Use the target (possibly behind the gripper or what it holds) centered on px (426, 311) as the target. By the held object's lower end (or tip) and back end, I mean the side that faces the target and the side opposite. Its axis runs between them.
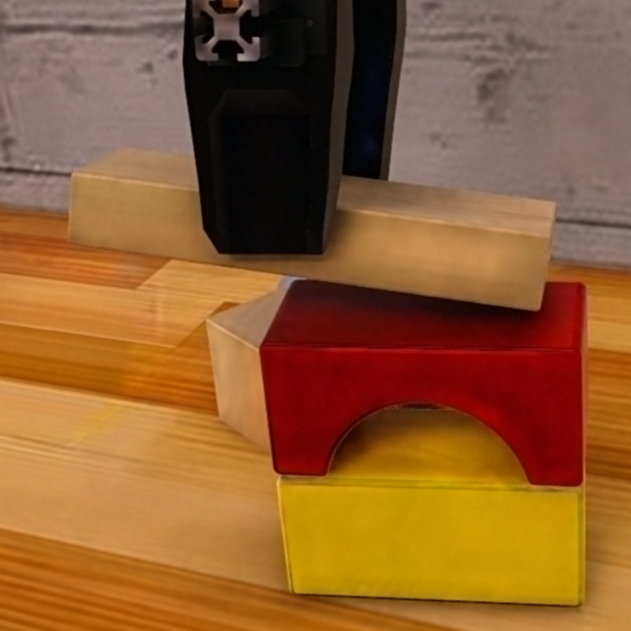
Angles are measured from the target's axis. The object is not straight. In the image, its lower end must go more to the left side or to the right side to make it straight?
right
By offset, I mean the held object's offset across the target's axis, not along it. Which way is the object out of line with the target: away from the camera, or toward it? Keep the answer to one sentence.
It is out of line away from the camera.
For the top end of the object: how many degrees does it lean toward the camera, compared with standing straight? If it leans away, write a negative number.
-9°
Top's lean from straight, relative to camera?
9° away from the camera.
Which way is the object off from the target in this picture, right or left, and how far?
Left, 21 mm
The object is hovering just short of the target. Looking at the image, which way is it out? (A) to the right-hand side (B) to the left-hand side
B
